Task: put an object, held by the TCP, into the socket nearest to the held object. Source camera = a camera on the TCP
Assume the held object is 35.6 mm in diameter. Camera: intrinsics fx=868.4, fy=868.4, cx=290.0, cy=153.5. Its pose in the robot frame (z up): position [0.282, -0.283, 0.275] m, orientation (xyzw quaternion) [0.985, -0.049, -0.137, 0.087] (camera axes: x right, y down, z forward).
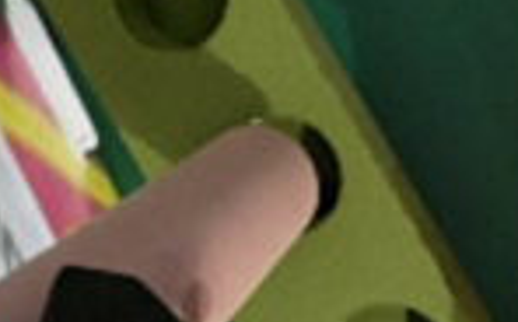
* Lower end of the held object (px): (259, 184)
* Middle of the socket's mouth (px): (280, 177)
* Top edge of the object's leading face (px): (257, 123)
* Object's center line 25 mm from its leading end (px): (227, 212)
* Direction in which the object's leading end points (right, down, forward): [0.29, -0.26, 0.92]
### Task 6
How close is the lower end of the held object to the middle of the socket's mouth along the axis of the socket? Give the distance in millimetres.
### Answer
Can't tell exactly at this size: about 10 to 37 mm. A closer look would help.
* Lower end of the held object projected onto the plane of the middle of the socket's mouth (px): (276, 172)
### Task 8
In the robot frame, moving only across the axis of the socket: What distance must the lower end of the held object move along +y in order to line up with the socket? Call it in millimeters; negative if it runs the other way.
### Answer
-1.7
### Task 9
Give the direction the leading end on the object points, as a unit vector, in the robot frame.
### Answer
[0.04, 0.07, -1.00]
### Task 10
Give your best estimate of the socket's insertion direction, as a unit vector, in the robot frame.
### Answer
[0.00, 0.00, -1.00]
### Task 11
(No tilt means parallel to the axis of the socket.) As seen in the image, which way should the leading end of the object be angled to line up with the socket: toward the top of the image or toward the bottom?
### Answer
bottom
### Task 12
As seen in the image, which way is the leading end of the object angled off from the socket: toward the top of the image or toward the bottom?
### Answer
top
